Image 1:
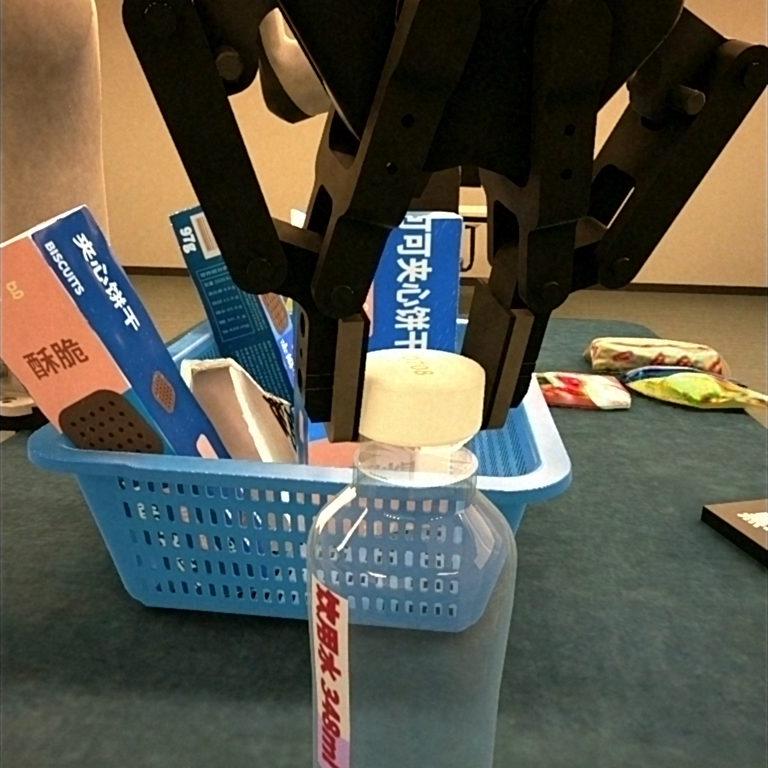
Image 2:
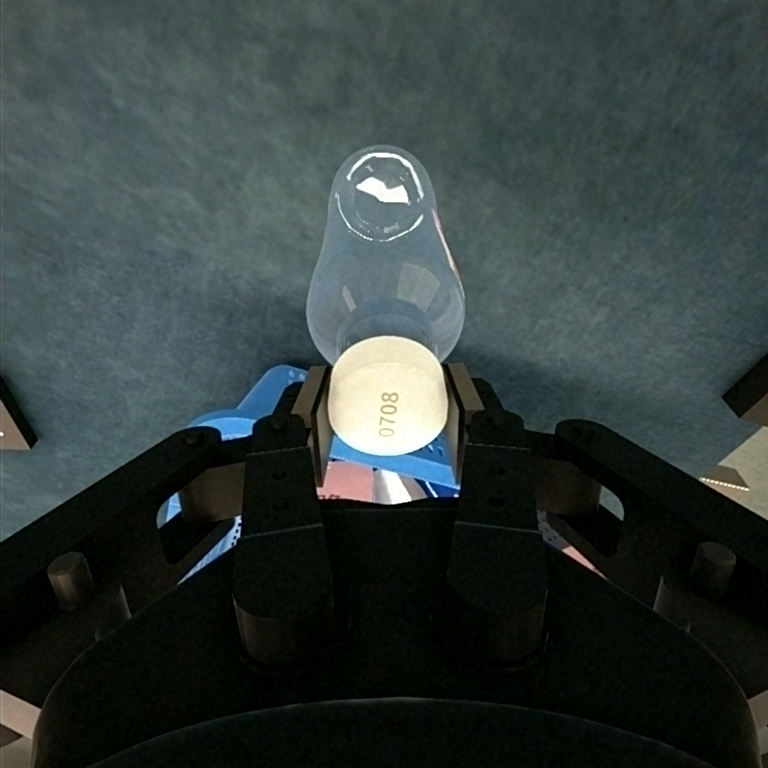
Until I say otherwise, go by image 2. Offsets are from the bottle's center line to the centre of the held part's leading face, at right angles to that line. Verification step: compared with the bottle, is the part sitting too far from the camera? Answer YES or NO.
YES

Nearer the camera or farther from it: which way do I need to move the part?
Nearer the camera.
